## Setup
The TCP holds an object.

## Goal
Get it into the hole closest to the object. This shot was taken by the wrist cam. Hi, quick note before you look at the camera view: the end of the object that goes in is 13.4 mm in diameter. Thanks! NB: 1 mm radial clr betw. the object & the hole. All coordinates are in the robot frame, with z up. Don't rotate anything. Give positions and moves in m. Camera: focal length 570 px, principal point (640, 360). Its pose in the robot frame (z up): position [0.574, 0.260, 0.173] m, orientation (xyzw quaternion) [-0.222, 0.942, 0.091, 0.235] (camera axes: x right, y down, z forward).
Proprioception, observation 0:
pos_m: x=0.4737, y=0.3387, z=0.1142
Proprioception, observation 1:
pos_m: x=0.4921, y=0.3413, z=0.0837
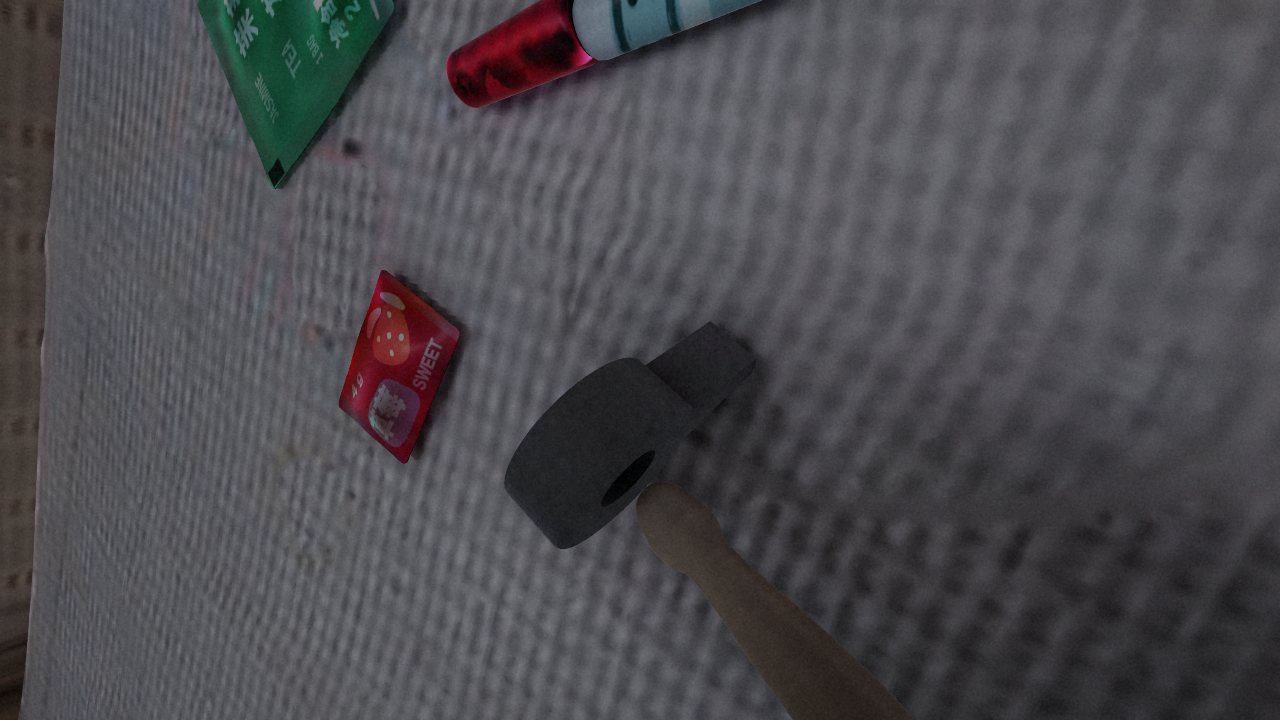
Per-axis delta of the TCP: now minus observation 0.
x=0.0184, y=0.0026, z=-0.0305
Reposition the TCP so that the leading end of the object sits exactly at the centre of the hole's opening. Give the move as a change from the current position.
x=0.0041, y=0.0000, z=0.0004
